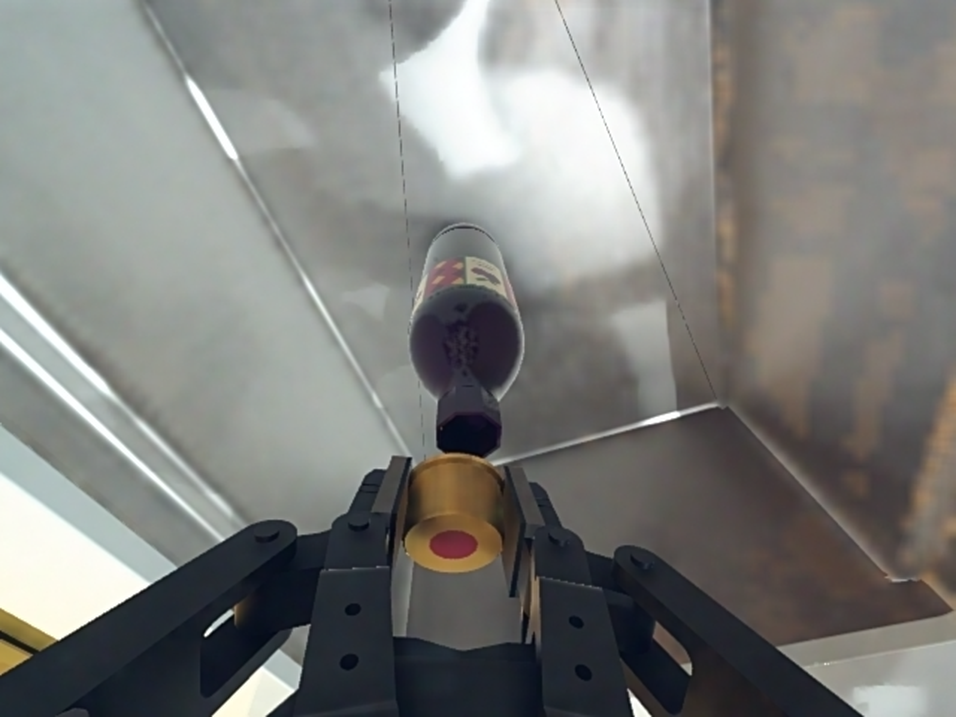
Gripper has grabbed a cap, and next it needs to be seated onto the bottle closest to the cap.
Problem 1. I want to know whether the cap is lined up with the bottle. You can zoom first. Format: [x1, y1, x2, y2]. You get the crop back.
[360, 320, 610, 570]
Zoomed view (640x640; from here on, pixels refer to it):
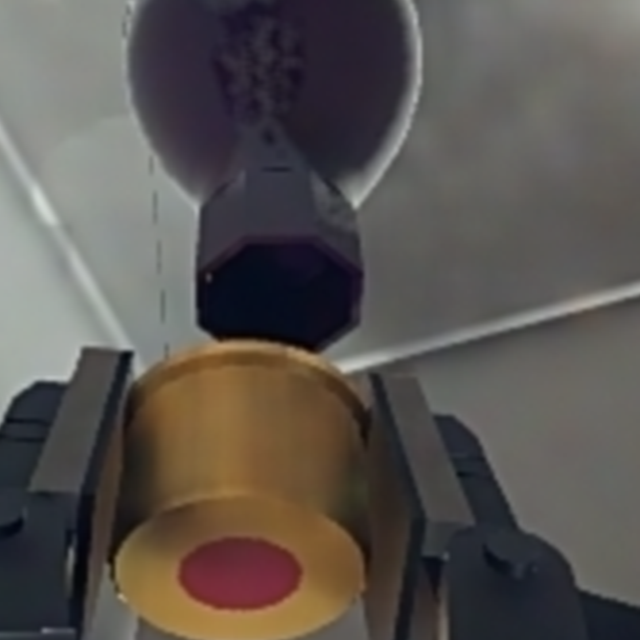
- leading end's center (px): (244, 432)
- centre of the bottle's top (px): (279, 299)
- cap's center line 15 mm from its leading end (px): (241, 536)
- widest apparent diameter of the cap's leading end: 256 px
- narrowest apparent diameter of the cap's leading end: 171 px

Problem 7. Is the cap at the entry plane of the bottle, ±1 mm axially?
no
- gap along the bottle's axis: 22.3 mm
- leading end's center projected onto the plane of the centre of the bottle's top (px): (246, 313)

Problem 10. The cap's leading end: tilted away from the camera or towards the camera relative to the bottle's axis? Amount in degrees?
towards, 2 degrees

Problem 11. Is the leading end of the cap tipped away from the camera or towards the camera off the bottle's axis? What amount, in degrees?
towards, 2 degrees

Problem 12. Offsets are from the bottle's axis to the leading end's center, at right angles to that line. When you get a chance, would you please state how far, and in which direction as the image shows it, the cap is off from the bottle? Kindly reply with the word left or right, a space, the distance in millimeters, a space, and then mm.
left 4.8 mm

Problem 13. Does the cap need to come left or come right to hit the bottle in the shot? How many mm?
Right, 4.8 mm

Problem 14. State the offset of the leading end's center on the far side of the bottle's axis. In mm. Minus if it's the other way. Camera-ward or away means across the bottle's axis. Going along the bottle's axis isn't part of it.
2.7

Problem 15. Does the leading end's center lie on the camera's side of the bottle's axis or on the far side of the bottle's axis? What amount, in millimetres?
far side, 2.7 mm
